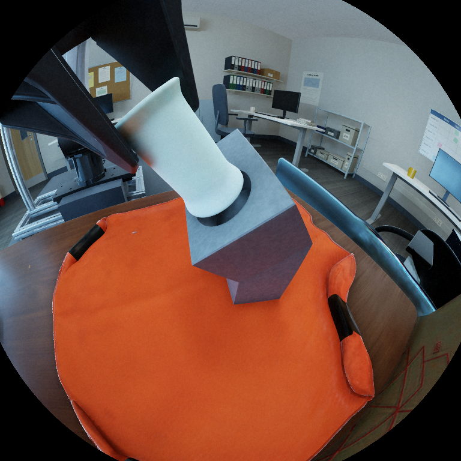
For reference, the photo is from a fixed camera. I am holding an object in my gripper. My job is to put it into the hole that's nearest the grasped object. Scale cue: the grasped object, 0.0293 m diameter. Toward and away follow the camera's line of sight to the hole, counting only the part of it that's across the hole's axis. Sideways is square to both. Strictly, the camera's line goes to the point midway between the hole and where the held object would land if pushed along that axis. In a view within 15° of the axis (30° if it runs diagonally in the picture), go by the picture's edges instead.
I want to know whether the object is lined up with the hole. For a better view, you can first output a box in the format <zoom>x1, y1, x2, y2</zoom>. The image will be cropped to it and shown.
<zoom>30, 50, 260, 280</zoom>
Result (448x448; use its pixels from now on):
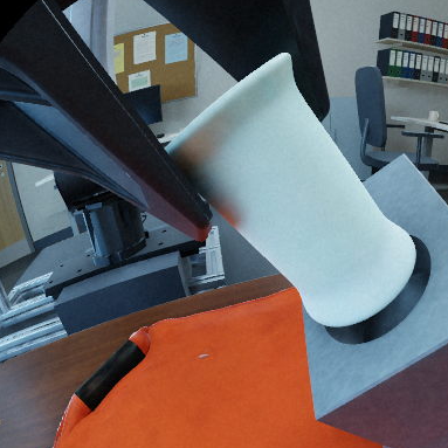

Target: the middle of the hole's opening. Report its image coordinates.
[372, 284]

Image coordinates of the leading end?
[359, 274]

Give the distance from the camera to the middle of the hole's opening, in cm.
8.3 cm

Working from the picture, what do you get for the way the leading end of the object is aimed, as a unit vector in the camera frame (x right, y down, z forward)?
[0.44, 0.46, 0.77]

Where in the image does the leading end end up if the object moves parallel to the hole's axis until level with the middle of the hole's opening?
[370, 285]

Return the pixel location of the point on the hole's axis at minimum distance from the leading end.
[360, 274]

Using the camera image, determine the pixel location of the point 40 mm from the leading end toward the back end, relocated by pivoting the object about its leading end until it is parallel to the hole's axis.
[225, 156]

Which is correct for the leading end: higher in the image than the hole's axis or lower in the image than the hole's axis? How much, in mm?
0 mm

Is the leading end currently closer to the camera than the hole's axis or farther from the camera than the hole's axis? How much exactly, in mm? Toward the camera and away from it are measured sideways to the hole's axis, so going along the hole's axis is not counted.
0 mm

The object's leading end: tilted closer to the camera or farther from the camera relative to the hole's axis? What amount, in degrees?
farther, 2.3°

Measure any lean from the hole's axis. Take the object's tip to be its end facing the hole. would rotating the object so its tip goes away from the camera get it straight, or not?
no

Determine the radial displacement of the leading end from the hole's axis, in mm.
1 mm
